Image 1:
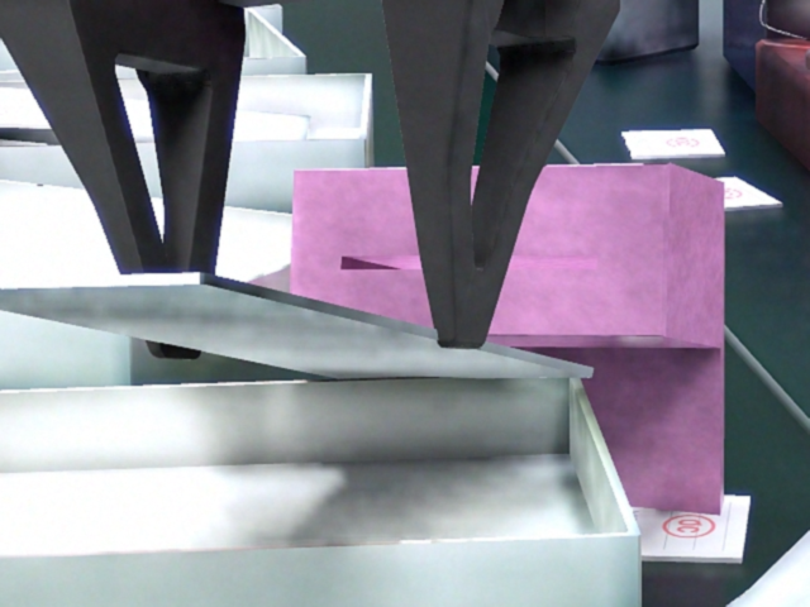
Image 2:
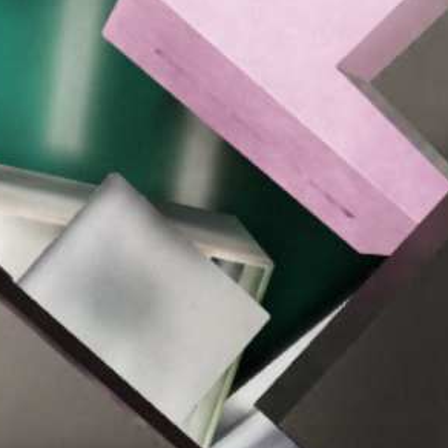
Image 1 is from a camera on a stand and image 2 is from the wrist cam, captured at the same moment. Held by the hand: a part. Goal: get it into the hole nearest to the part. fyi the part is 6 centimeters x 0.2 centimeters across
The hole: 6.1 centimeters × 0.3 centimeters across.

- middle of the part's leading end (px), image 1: (466, 373)
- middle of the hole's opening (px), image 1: (467, 262)
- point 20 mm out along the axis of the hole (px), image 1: (432, 254)
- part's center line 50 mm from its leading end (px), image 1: (354, 349)
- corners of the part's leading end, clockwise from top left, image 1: (342, 370), (594, 368), (594, 377), (342, 379)
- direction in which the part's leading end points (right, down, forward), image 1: [0.46, 0.12, 0.88]
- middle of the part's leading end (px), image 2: (193, 244)
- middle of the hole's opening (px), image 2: (257, 136)
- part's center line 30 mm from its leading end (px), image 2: (122, 327)
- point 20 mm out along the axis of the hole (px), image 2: (204, 206)
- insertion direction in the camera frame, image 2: [0.60, -0.80, -0.01]
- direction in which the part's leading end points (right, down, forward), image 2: [0.66, -0.75, 0.04]
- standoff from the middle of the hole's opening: 24.3 mm
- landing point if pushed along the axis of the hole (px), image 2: (247, 174)
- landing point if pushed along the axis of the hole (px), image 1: (507, 380)
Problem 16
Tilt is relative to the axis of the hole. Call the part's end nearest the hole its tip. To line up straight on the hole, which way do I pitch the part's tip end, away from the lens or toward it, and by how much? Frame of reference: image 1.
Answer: Away from the lens, 4.6°
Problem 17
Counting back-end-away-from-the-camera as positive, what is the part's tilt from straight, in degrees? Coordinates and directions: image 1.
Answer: 4.6 degrees
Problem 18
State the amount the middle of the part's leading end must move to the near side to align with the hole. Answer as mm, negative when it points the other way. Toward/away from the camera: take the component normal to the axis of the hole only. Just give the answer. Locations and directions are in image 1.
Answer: -14.6
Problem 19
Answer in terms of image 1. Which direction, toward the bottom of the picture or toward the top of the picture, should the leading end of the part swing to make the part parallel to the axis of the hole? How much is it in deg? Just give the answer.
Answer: up, 1.7°
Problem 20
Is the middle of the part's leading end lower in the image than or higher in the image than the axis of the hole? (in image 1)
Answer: lower
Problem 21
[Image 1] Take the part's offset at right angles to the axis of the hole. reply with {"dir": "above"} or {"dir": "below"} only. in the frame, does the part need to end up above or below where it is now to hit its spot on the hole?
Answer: {"dir": "above"}
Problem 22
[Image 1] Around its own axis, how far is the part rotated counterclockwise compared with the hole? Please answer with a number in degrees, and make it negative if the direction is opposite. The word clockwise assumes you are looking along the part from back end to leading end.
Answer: 0.6
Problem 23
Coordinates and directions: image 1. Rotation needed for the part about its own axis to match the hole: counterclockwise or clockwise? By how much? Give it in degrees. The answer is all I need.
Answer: clockwise, 0.6°
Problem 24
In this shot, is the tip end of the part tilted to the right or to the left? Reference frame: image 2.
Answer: It's tilted to the right.
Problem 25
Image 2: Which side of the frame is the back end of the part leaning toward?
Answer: Left
